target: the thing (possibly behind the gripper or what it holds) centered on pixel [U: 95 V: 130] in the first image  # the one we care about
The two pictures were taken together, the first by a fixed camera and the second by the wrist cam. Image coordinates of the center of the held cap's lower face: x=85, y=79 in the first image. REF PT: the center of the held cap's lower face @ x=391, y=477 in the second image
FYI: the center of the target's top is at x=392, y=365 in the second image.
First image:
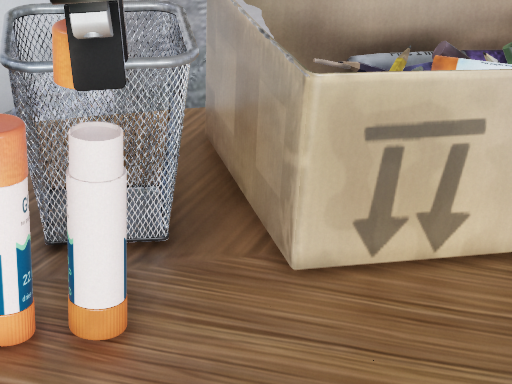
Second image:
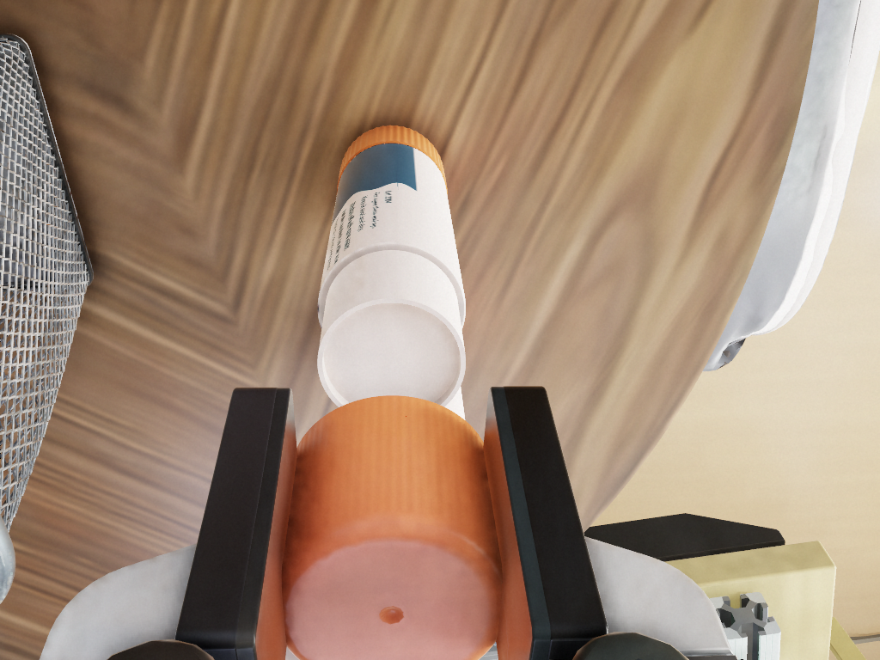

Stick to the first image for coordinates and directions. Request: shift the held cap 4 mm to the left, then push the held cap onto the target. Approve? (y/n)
No. That move goes the wrong way. Shift the held cap 4 mm to the right. Then push it straight on.
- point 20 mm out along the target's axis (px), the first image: x=94, y=87
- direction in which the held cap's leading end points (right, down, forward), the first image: [-0.02, 0.91, 0.41]
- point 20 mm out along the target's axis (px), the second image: x=391, y=438
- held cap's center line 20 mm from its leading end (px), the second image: x=391, y=586
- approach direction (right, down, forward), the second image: [-0.05, -0.48, 0.88]
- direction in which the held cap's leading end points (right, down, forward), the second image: [-0.05, -0.49, 0.87]
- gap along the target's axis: 24 mm
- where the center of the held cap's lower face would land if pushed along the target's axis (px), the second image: x=392, y=385
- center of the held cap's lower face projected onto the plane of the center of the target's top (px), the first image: x=87, y=130
